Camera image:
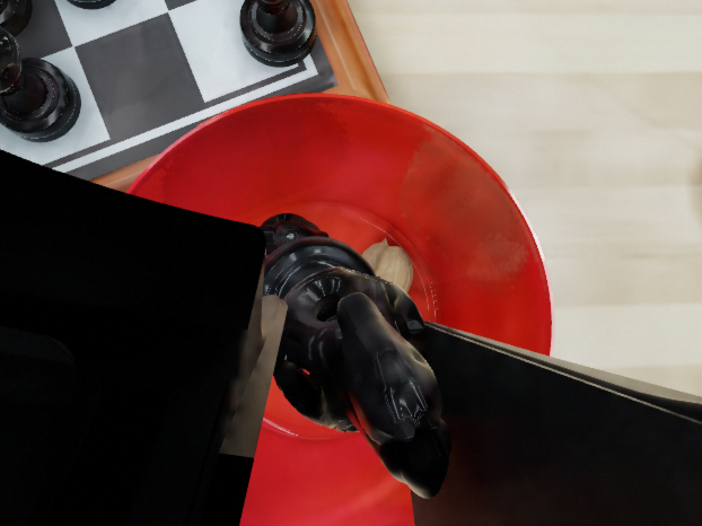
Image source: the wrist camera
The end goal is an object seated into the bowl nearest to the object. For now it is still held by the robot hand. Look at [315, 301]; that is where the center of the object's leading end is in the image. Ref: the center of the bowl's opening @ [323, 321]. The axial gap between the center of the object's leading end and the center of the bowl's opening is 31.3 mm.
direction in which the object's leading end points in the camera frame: [-0.17, -0.08, 0.98]
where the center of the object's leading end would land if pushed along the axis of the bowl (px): [315, 302]
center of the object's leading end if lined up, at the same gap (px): [324, 325]
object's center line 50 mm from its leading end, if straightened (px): [315, 298]
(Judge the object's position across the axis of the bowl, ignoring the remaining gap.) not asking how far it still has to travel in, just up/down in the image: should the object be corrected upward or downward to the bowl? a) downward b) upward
a
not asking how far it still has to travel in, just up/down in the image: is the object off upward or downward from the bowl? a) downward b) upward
b
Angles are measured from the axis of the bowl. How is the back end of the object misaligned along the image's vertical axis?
Tilted down
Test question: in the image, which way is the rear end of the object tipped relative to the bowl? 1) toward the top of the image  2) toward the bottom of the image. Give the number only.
2
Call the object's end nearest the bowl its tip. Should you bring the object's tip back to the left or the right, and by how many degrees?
The right, 6°
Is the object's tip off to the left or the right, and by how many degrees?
The left, 6°
